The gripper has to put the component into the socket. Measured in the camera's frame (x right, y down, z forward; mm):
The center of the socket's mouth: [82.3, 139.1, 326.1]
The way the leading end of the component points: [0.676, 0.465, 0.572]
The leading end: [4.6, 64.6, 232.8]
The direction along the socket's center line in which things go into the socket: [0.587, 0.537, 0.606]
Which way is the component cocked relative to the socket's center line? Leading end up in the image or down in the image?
Up
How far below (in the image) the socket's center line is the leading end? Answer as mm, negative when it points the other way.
6.2
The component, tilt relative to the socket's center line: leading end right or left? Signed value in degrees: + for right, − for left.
7
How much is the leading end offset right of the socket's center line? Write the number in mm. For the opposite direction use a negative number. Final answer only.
7.0
